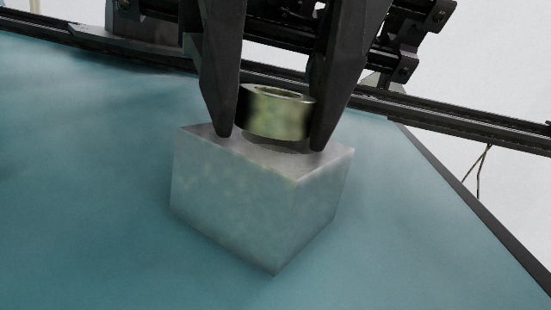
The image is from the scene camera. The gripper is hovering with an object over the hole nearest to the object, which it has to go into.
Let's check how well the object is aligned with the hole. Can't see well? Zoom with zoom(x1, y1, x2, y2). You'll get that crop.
zoom(170, 30, 340, 200)
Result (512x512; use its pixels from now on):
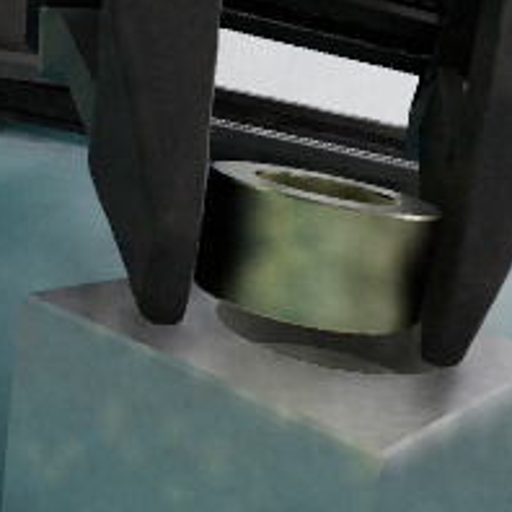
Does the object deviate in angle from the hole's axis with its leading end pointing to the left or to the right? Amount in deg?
Left, 0.2°
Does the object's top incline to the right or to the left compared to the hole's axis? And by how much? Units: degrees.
Right, 0.2°
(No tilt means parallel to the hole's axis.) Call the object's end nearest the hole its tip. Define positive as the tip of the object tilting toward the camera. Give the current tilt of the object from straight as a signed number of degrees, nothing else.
2.4
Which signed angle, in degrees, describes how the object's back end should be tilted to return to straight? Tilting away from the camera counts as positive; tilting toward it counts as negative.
-2.4°
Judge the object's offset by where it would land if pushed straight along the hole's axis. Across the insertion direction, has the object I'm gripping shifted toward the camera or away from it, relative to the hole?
It has shifted toward the camera.
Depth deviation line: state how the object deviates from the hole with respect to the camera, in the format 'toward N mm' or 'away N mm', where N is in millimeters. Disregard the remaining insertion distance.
toward 3.6 mm
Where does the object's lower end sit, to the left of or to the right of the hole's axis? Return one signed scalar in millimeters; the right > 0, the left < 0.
-3.9
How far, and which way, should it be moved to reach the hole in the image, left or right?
3.9 mm right
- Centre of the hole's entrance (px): (334, 328)
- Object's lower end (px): (305, 297)
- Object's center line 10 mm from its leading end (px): (323, 206)
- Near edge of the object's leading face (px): (297, 325)
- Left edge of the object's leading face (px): (193, 273)
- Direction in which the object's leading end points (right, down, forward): [-0.20, 0.93, 0.30]
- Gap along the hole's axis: 3.9 mm
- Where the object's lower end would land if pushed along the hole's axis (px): (298, 330)
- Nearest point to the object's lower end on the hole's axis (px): (341, 295)
